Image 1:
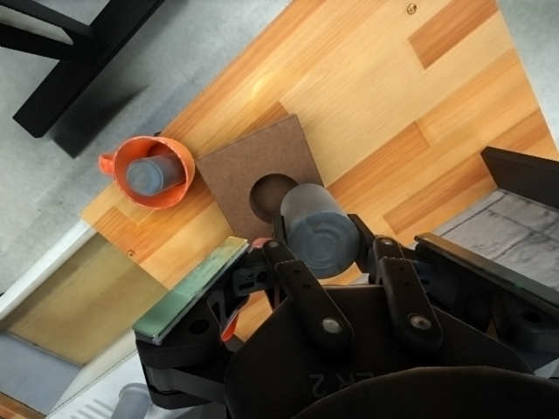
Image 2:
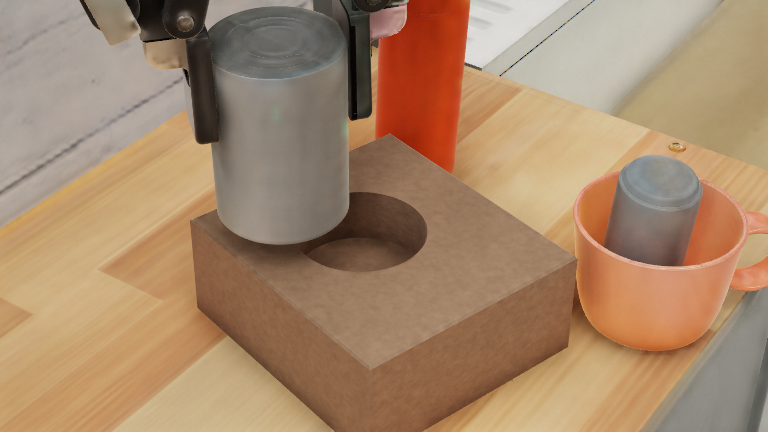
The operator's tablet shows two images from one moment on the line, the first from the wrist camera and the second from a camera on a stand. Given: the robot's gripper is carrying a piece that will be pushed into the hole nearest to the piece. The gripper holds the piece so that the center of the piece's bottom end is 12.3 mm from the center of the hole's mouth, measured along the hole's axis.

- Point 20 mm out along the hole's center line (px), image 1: [276, 208]
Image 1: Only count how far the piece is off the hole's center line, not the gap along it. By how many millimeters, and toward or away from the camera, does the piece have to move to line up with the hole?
9 mm toward the camera.
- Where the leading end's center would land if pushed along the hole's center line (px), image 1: [305, 204]
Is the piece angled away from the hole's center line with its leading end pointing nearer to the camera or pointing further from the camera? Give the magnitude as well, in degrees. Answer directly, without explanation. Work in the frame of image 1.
Further, 1 degree
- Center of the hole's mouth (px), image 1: [276, 199]
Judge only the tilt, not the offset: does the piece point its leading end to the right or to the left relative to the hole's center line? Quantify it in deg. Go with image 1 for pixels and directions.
Left, 1 degree
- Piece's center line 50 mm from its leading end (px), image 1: [319, 238]
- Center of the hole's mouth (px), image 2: [360, 230]
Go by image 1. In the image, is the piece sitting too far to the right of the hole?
Yes
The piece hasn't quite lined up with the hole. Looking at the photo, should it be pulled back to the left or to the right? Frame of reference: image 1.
It should be pulled back to the left.
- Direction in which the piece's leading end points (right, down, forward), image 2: [0.00, 0.80, 0.60]
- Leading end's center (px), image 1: [307, 209]
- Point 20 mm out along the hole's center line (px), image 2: [360, 180]
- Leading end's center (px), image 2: [283, 204]
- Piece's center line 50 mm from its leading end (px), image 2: [276, 73]
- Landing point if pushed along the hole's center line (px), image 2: [284, 234]
